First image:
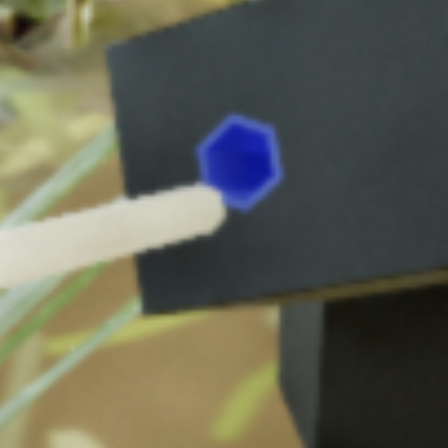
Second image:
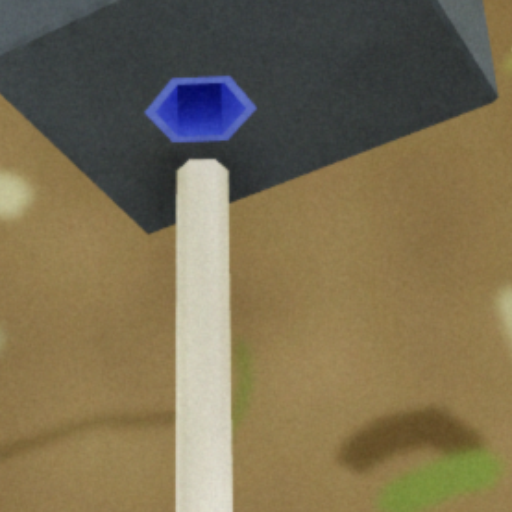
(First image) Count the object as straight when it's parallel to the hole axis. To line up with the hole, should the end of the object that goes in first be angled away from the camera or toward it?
away

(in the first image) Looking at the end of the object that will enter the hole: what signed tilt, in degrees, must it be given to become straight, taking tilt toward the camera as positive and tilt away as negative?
-3.9°

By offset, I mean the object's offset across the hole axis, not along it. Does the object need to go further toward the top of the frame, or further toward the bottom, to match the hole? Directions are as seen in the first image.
Further toward the top

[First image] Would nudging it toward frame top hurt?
No

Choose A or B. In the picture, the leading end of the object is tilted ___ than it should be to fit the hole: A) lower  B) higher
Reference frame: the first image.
B

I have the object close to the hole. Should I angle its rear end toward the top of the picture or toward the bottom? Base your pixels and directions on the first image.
Top

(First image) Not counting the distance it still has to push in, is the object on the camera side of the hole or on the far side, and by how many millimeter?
On the far side, 1.4 mm.

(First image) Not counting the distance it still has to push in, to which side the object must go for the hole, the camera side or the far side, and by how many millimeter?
To the camera side, 1.4 mm.

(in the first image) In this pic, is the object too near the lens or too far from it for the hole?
Too far
